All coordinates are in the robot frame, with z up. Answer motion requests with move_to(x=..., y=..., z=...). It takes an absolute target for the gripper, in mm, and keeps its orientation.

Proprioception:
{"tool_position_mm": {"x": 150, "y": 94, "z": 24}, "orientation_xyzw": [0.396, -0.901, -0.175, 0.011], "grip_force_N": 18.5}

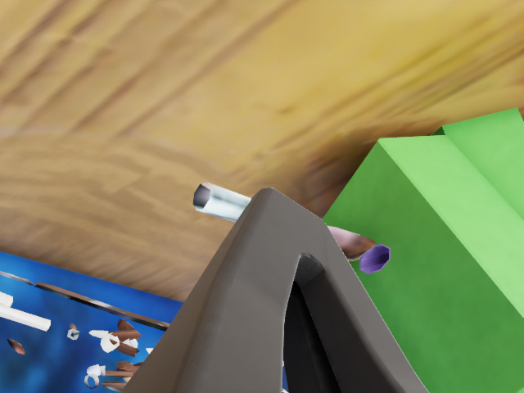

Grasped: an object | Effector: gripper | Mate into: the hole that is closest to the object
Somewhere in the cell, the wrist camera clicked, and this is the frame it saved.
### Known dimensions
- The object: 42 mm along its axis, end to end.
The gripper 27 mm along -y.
move_to(x=150, y=67, z=24)
